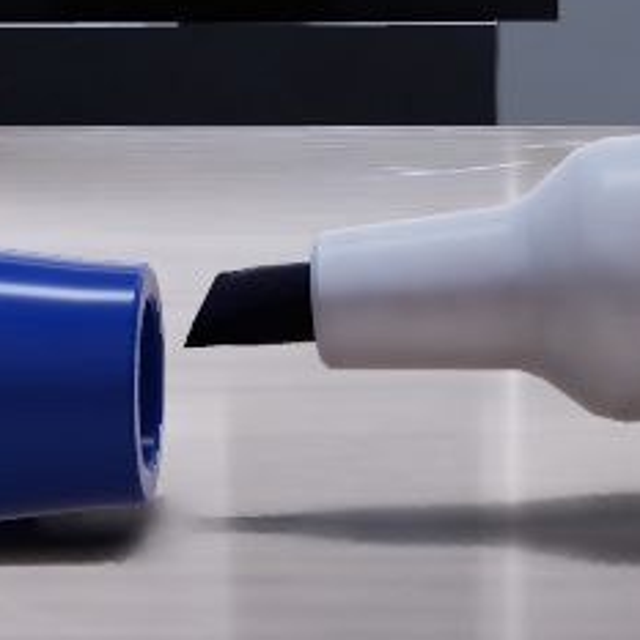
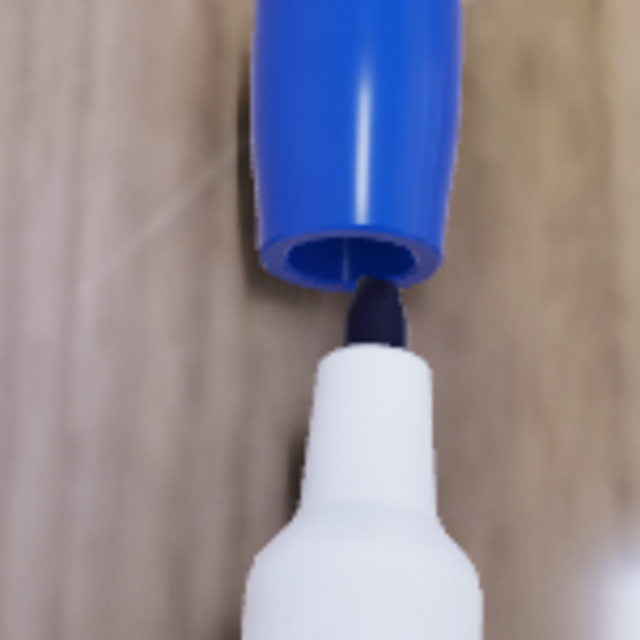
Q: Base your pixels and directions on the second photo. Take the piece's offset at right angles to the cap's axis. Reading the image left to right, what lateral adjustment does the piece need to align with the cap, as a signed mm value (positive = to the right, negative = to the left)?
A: -2 mm
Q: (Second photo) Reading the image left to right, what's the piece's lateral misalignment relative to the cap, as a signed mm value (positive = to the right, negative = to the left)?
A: +2 mm
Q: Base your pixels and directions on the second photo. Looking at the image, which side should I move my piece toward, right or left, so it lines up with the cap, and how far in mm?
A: Left, 2 mm
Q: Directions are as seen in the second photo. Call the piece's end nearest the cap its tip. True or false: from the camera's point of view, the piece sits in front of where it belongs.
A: True
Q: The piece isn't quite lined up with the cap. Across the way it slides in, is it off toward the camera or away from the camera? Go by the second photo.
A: toward
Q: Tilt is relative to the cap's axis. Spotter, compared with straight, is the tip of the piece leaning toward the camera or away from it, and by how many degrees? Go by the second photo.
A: Away from the camera, 4°
